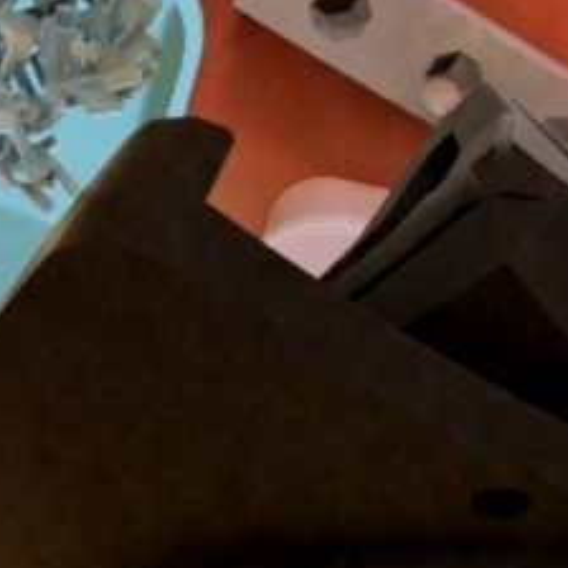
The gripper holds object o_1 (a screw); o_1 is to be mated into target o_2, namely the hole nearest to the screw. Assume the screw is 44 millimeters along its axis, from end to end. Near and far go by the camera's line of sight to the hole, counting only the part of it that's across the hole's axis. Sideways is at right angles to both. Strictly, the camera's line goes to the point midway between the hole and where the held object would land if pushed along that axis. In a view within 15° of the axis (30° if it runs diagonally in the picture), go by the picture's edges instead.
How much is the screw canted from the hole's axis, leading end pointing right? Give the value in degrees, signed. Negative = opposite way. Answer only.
-5
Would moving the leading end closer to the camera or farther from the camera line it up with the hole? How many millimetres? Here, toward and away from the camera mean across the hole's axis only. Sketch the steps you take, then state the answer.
Leading end at (439, 95), hole at (453, 79)
Gap along the axis ≈ 14.6 mm
Pushed straight in, it lands at (427, 75)
Its miss has a component of 18.0 px closer to the camera
Scale that way ≈ 4.02 px/mm
Offset = 18.0 / 4.02 = 4.5 mm
Answer: farther, 4.5 mm
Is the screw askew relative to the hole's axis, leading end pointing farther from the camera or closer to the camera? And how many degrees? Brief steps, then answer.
If it were straight, the screw would be seen about 22° from end-on
It's seen about 17° from end-on
Its tail end leans 22 - 17 = 5° closer to the camera, so its leading end points farther from the camera
Answer: farther, 5°
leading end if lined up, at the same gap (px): (467, 100)
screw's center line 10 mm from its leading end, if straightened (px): (448, 110)
